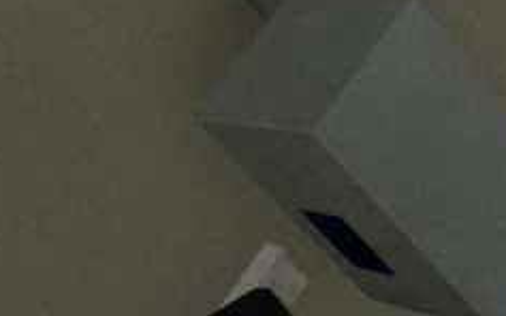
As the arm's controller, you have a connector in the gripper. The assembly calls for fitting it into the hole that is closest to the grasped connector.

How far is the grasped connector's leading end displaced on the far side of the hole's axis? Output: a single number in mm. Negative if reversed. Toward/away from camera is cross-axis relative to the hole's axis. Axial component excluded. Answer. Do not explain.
8.7

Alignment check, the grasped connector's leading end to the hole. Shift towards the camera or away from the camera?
Towards

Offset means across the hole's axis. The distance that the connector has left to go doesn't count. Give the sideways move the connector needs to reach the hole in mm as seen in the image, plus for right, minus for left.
+5.4 mm

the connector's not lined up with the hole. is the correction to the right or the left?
to the right

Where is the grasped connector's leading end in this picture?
[289, 259]

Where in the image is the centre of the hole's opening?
[348, 242]

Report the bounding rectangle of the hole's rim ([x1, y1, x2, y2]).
[302, 211, 394, 274]

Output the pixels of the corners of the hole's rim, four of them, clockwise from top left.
[302, 211], [342, 219], [394, 274], [353, 264]

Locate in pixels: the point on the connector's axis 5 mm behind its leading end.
[270, 287]

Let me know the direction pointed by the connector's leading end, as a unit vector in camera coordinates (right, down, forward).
[0.54, -0.78, 0.32]

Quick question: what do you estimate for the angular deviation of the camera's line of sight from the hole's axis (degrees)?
74°

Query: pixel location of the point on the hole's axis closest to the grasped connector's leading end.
[329, 269]

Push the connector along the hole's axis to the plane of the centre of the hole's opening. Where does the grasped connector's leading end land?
[308, 234]

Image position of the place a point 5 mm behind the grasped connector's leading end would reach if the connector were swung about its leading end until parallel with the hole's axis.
[269, 286]
